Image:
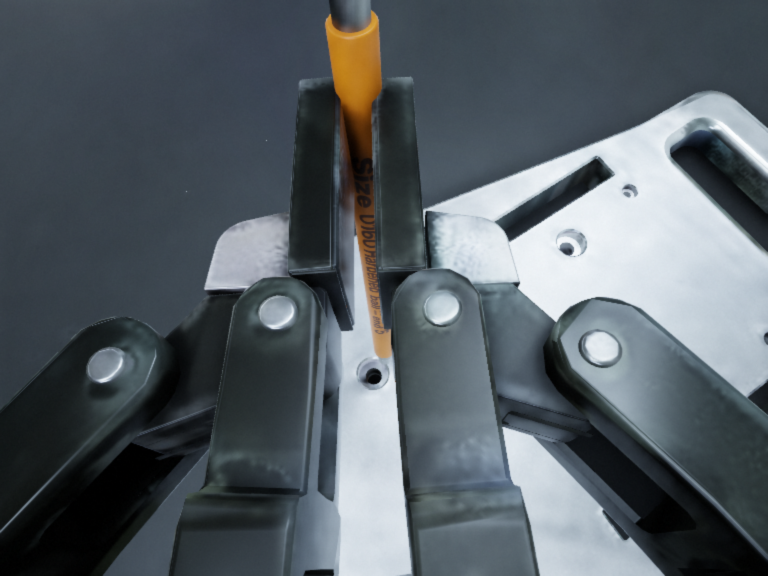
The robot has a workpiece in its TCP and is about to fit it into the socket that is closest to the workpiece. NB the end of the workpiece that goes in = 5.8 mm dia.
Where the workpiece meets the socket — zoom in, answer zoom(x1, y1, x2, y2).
zoom(330, 300, 440, 410)
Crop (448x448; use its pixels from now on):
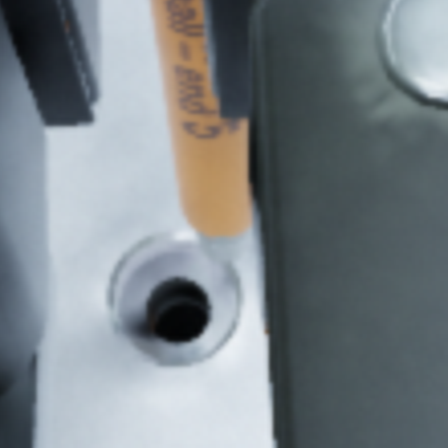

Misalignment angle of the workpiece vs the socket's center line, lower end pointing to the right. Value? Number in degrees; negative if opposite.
1

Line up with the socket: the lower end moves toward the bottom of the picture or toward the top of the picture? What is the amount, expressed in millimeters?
4.7 mm down

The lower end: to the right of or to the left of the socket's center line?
Right

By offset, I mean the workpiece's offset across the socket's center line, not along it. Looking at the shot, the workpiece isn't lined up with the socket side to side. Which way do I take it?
Left

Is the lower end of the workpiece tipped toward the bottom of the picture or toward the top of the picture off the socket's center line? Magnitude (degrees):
8° down

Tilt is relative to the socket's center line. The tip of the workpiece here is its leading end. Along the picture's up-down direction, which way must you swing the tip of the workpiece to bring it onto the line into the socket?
Upward

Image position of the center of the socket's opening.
x=174, y=298

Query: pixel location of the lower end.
x=226, y=242

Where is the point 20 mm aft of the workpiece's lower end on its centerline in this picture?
x=217, y=162

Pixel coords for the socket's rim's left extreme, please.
x=112, y=298

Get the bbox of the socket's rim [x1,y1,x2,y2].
[113, 237, 236, 361]

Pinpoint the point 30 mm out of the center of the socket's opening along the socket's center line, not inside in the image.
x=156, y=230

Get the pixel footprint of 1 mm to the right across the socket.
10.5

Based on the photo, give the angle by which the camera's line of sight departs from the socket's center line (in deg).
11

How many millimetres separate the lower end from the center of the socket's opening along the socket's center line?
Can't tell exactly when looking along the axis: about 0 to 12 mm. A look from the side would settle it.

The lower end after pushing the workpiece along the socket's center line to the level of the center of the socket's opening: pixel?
x=227, y=249
